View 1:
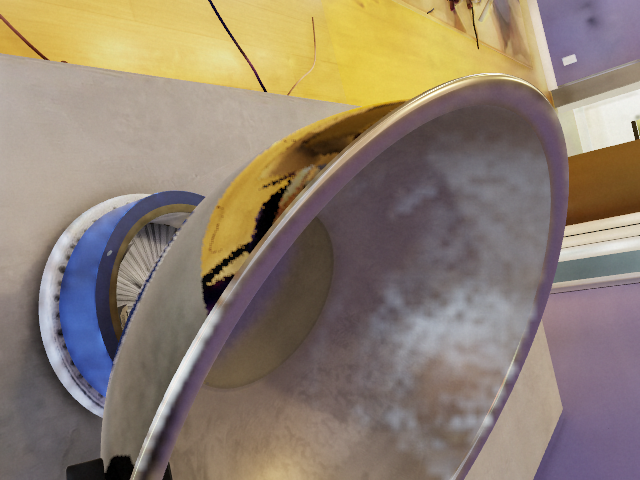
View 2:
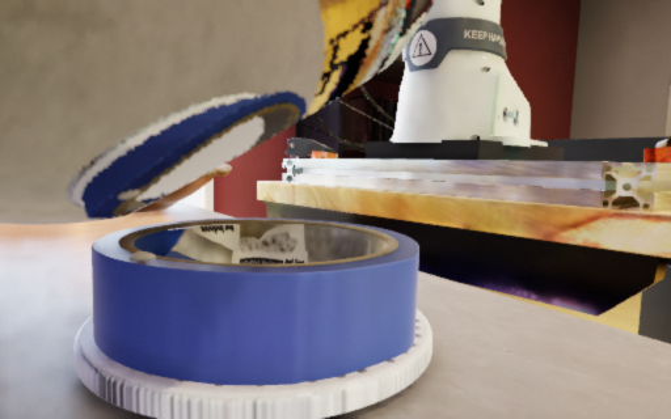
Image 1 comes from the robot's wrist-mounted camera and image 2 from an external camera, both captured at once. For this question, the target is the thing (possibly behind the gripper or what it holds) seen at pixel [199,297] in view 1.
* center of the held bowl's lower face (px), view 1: (264, 299)
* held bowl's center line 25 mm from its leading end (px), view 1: (307, 327)
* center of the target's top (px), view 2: (266, 236)
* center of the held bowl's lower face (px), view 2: (259, 137)
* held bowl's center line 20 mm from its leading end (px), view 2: (221, 72)
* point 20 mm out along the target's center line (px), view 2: (268, 171)
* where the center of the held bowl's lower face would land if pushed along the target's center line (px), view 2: (257, 241)
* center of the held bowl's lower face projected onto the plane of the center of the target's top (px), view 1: (213, 307)
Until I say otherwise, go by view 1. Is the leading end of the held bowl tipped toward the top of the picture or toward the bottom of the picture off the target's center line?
up
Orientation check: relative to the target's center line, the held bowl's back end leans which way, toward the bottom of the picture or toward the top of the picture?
down
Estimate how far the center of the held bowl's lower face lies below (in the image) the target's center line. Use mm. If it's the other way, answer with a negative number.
+5.3
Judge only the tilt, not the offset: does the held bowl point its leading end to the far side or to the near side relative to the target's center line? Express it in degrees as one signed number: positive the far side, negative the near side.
+7
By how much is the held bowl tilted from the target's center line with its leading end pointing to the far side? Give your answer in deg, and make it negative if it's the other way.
+7
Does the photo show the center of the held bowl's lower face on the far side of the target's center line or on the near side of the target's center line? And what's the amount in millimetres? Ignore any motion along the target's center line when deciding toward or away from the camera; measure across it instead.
6.8 mm to the far side
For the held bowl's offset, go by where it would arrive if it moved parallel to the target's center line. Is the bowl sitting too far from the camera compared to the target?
Yes
